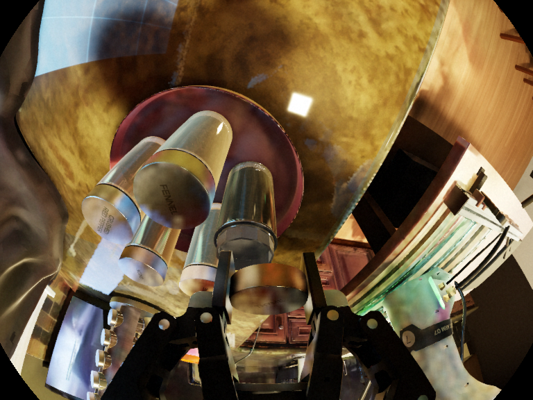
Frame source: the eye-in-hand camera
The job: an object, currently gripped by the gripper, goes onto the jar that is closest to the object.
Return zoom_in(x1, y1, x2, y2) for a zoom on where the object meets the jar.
zoom_in(190, 170, 370, 350)
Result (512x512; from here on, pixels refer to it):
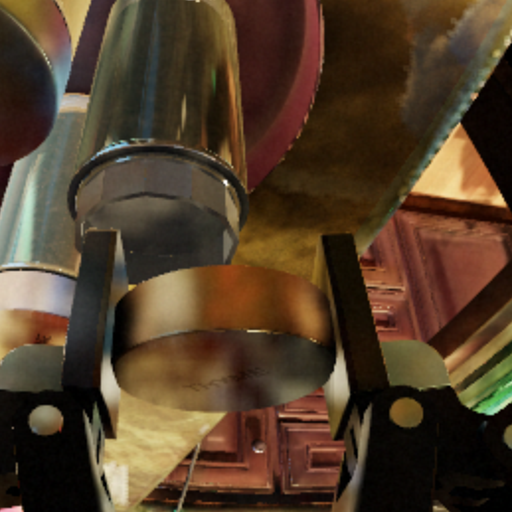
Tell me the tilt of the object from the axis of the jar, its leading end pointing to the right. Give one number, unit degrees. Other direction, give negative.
-1.1
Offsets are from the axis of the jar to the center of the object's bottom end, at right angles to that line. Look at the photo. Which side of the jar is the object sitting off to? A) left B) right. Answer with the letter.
B
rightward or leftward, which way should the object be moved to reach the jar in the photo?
leftward
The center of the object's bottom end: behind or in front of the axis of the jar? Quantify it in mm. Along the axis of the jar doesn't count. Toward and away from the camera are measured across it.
3.1 mm in front
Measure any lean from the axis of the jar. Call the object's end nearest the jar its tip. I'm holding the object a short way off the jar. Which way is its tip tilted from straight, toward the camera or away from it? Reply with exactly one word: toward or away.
toward
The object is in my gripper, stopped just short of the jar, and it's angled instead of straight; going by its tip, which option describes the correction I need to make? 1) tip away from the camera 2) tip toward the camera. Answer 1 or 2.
1
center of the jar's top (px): [155, 245]
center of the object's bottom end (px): [222, 320]
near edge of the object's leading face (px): [229, 264]
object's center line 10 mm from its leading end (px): [224, 366]
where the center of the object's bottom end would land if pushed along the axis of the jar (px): [220, 239]
